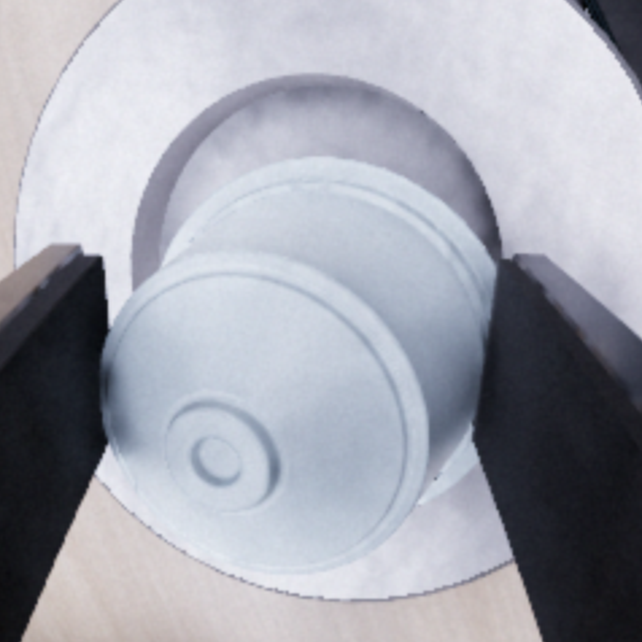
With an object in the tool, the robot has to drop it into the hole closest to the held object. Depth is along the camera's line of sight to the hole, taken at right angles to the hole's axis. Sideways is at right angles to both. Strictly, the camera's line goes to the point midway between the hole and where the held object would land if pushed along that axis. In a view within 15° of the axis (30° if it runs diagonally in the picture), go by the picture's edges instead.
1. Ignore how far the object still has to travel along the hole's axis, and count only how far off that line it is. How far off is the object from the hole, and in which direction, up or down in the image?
11.5 mm down
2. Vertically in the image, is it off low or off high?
Low
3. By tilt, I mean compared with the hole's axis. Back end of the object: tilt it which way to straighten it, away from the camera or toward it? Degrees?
Toward the camera, 3°
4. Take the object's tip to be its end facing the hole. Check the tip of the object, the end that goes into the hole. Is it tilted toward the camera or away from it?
Toward the camera
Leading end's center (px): (323, 349)
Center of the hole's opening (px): (301, 272)
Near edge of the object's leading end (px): (494, 260)
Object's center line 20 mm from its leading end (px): (274, 401)
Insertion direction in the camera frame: [0.31, -0.08, 0.95]
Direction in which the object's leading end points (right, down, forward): [0.32, -0.17, 0.93]
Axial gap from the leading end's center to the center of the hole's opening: 4.8 mm
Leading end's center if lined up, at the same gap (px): (290, 275)
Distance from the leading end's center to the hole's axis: 11.5 mm
